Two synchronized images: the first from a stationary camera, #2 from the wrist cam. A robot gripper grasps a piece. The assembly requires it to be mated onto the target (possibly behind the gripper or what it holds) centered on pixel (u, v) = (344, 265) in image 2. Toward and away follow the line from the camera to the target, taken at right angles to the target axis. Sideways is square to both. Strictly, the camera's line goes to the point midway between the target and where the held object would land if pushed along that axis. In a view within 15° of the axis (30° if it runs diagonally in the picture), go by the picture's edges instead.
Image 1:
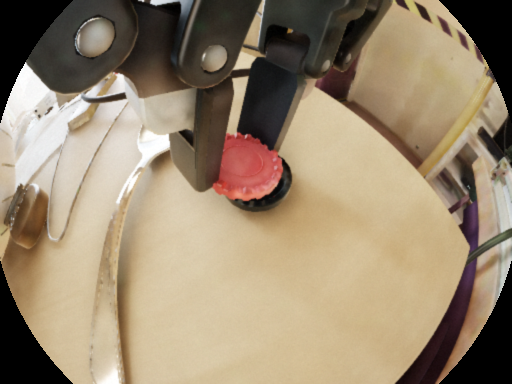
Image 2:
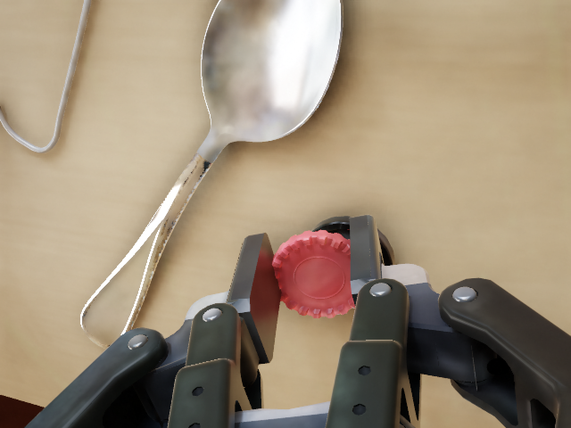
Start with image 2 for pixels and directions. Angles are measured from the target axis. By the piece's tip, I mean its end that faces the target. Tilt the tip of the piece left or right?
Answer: Right
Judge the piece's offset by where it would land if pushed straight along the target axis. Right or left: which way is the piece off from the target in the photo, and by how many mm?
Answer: Left, 6.5 mm
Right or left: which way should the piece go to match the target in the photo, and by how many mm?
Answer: Right, 6.5 mm
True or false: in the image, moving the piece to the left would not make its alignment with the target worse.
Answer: False
